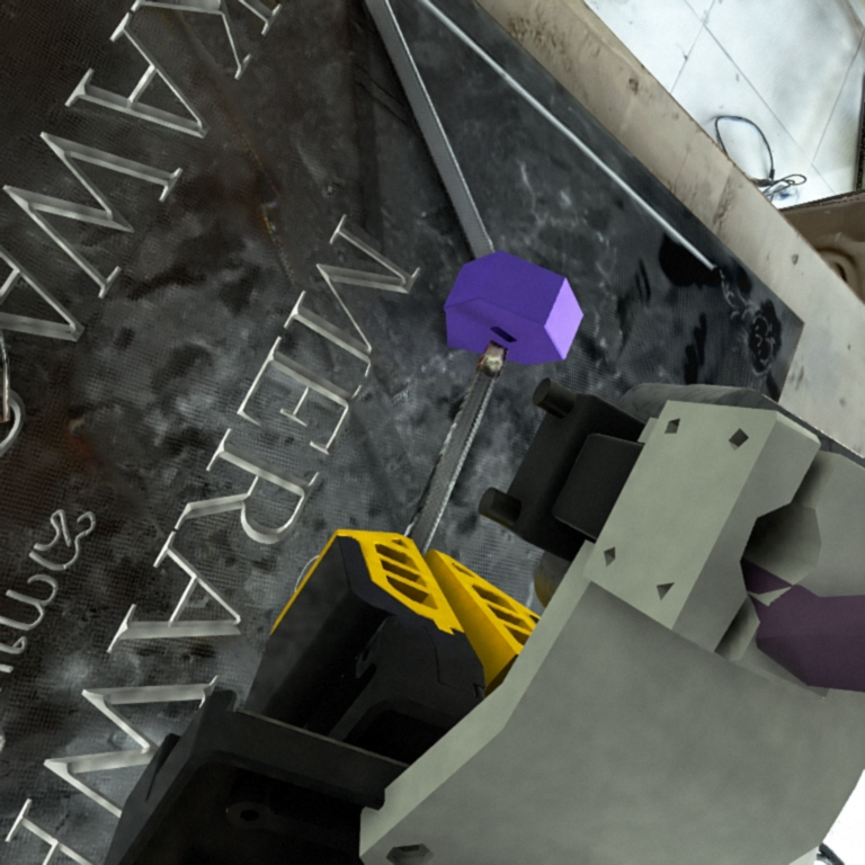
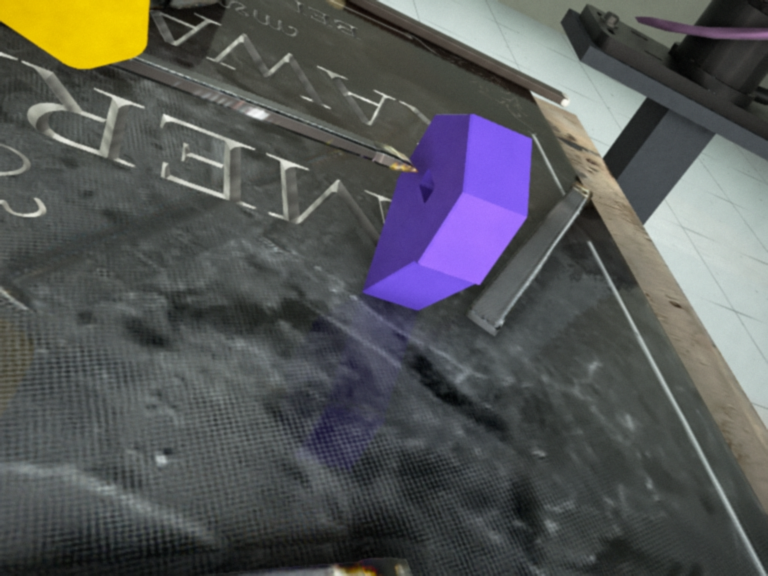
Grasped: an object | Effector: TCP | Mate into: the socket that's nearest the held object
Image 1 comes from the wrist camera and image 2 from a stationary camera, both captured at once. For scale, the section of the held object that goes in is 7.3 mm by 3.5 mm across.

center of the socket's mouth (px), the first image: [503, 334]
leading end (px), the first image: [499, 344]
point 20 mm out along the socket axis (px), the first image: [478, 390]
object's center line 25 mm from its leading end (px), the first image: [468, 417]
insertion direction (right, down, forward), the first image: [0.40, -0.89, 0.22]
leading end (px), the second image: [414, 166]
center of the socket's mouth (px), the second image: [426, 185]
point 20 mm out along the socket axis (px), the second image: [350, 156]
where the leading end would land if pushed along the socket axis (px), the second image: [431, 173]
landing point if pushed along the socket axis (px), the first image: [505, 331]
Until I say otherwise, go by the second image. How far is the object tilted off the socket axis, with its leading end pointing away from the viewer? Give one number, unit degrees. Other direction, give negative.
1
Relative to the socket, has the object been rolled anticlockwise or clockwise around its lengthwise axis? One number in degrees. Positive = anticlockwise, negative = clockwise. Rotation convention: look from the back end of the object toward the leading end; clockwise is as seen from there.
10
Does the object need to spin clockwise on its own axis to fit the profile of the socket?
yes
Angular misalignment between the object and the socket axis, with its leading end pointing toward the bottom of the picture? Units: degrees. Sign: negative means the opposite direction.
-1
